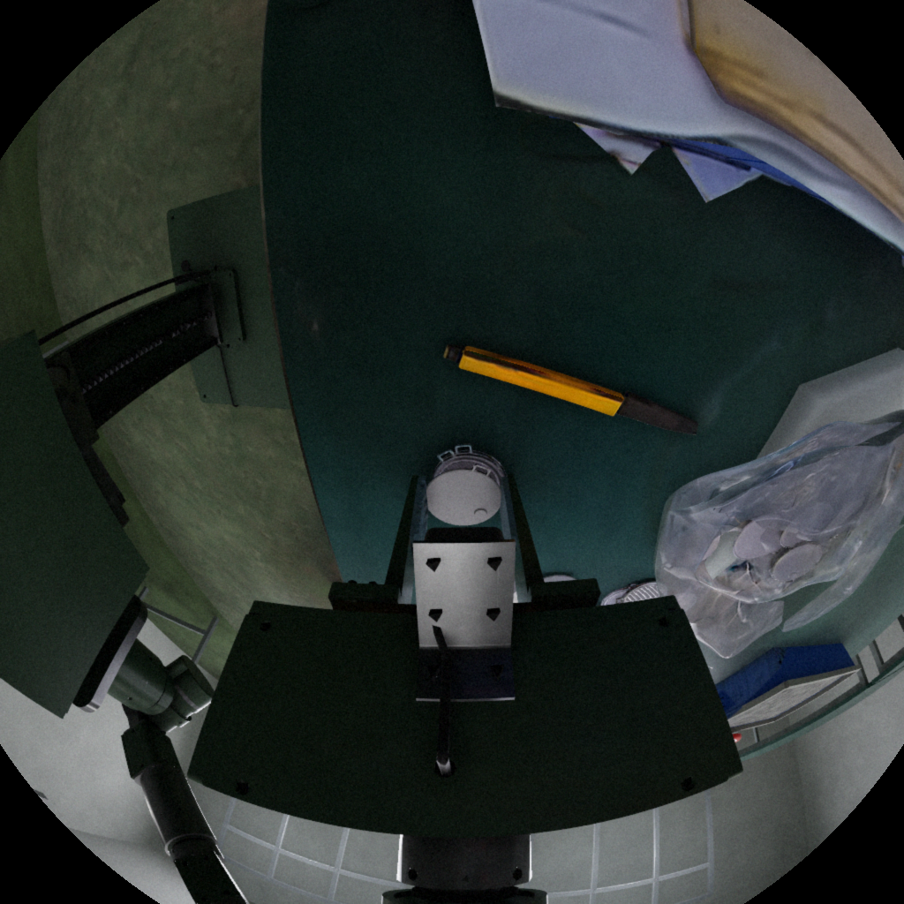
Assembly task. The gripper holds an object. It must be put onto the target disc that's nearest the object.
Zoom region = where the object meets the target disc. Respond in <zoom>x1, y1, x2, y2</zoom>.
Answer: <zoom>410, 420, 540, 550</zoom>
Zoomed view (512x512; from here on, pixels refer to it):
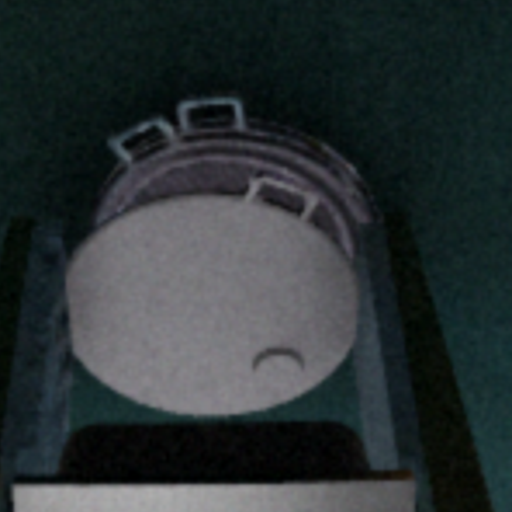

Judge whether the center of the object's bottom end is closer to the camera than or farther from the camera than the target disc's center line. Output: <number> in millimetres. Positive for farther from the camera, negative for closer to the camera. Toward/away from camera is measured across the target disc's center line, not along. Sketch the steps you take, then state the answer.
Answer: Leading end at (216, 295), target disc at (223, 242)
Gap along the axis ≈ 11.4 mm
Pushed straight on, it lands at (224, 242)
Its miss has a component of 0.2 px closer to the camera
Scale that way ≈ 5.33 px/mm
Offset = 0.2 / 5.33 = 0.0 mm
=> 0.0

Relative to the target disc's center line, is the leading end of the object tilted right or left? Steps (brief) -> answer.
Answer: Leading end at (216, 295)
10 mm back along its center line: (216, 346)
If it were straight, that would be at (209, 345)
The difference has a component of 6.6 px right
At about 7.51 px/mm, that's 6.6 / 7.51 = 0.9 mm
Its tail end leans asin(0.9 / 10) = 5° that way, so its leading end points left
=> Left
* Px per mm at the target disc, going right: 6.9
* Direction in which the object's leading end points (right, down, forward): [0.04, -0.59, 0.80]
